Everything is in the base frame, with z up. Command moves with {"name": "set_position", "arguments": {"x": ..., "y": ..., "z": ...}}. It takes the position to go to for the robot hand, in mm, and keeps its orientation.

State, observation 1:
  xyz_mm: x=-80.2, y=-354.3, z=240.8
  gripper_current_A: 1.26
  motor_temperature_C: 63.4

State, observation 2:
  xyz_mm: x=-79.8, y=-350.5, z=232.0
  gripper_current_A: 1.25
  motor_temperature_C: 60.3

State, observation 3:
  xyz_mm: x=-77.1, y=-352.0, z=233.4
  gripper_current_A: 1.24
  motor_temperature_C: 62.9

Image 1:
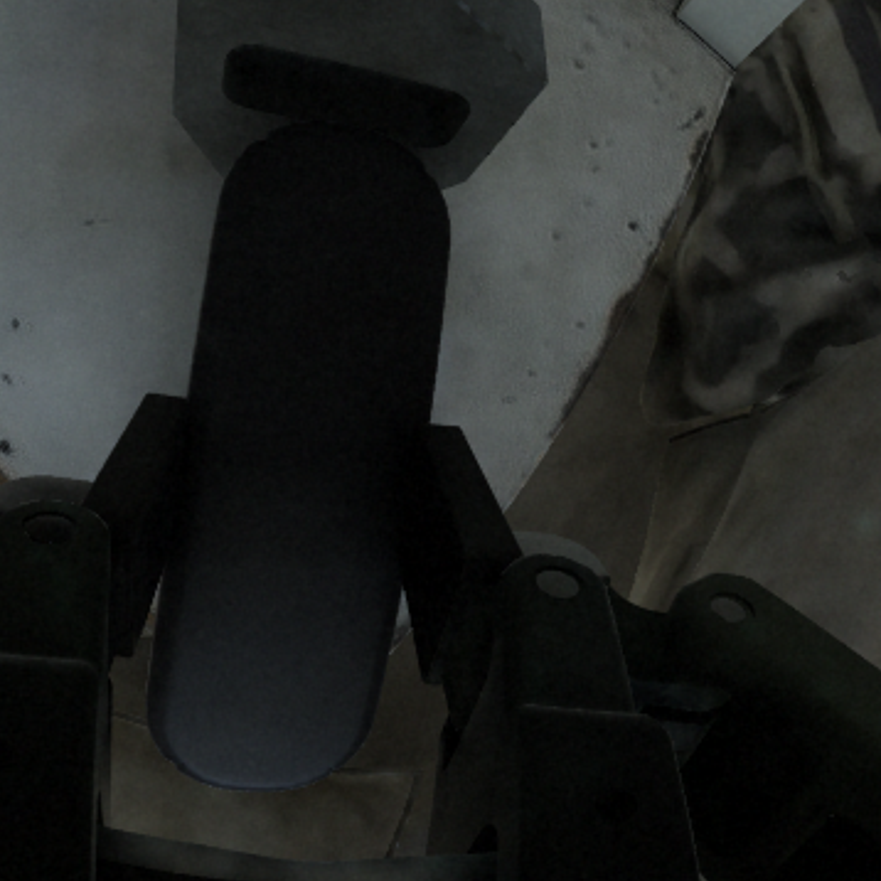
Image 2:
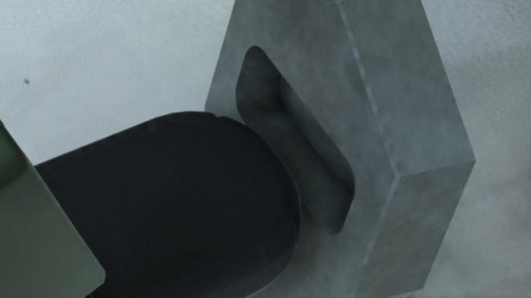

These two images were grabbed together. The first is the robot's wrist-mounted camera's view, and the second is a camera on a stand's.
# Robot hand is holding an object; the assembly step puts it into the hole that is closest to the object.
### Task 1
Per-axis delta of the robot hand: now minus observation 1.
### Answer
x=3.1, y=2.3, z=-7.4
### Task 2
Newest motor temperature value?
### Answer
62.9 C
